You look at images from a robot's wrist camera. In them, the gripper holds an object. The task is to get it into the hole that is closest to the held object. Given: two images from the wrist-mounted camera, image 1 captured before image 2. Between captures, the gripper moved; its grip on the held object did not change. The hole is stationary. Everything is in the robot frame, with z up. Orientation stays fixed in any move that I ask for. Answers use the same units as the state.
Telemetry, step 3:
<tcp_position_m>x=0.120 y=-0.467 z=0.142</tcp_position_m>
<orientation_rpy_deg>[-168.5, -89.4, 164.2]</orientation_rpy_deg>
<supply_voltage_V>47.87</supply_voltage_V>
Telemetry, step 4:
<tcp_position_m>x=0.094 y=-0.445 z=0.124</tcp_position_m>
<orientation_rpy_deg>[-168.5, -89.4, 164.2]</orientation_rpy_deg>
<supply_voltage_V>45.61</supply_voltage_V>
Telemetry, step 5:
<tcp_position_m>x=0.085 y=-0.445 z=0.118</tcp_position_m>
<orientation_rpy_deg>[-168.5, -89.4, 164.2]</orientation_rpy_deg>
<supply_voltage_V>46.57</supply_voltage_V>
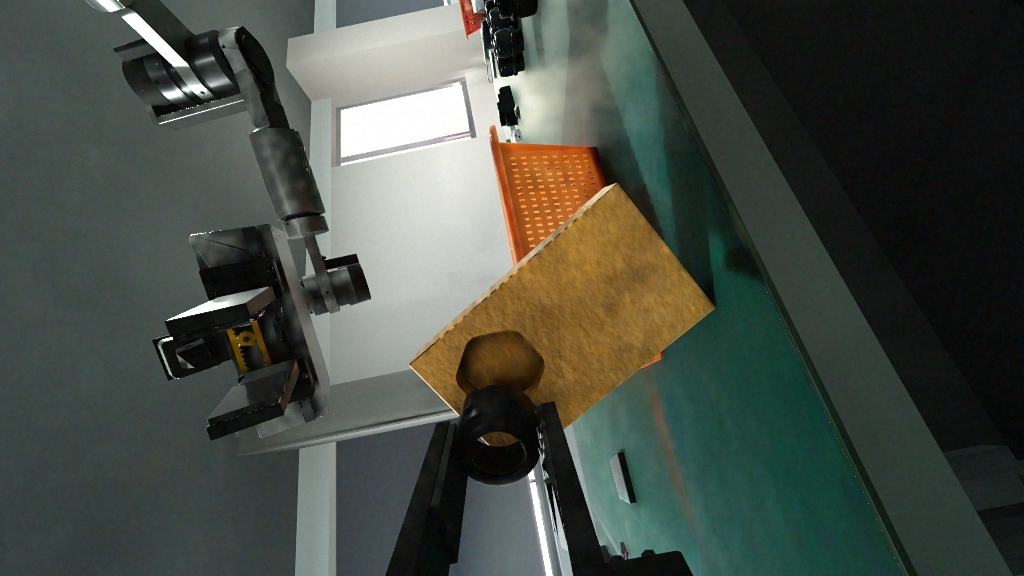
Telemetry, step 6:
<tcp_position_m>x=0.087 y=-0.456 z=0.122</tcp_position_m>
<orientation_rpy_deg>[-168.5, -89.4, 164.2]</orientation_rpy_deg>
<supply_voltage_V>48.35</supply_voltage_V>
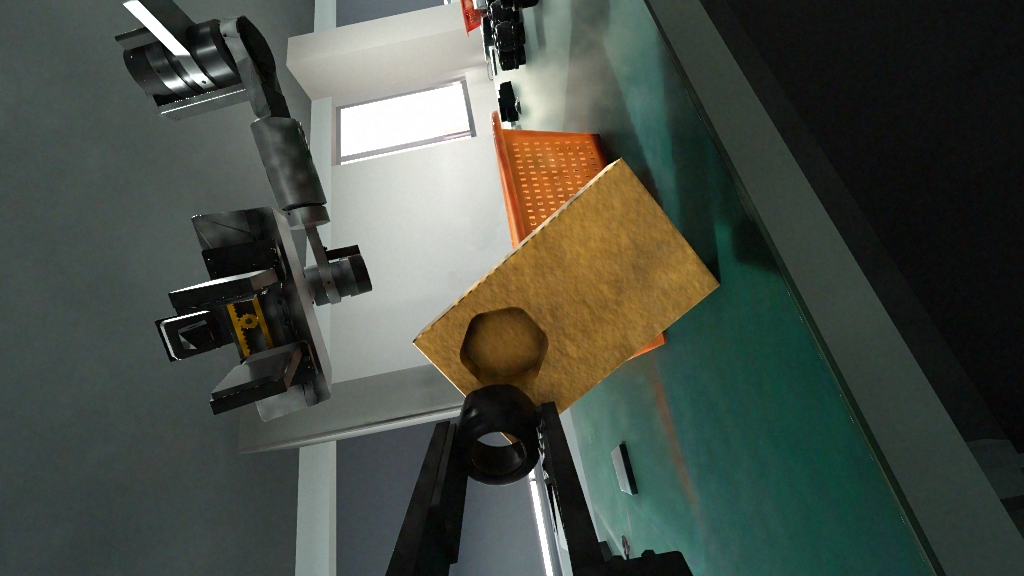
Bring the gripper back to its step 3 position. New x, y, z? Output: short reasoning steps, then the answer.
Now at x=0.087 y=-0.456 z=0.122
Move by x=0.033 y=-0.011 z=0.020
x: 0.087 + 0.033 = 0.120
y: -0.456 - 0.011 = -0.467
z: 0.122 + 0.020 = 0.142
Answer: x=0.120 y=-0.467 z=0.142
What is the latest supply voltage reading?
48.35 V
